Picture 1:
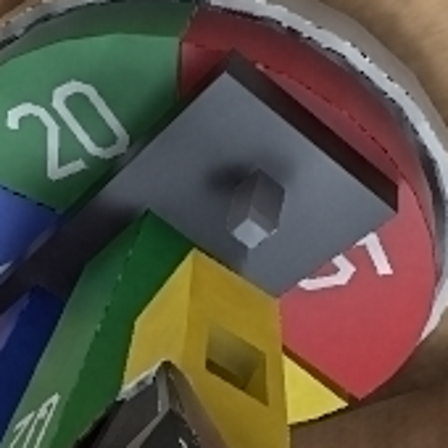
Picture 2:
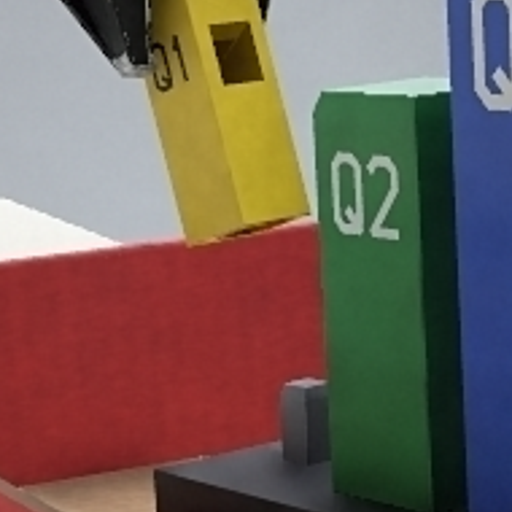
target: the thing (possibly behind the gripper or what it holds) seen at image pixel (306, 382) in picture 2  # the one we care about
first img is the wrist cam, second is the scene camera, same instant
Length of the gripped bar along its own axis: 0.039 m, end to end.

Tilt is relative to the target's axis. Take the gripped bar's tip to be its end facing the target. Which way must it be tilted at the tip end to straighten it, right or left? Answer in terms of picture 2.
left

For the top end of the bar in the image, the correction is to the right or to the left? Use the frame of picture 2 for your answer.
right

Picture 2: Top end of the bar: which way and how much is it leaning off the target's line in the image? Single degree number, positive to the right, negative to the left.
-11°

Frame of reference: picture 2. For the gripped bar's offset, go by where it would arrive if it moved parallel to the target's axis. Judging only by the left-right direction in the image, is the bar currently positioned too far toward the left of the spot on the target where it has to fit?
Yes

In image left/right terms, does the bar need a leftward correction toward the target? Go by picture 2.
No

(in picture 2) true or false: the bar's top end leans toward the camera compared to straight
false
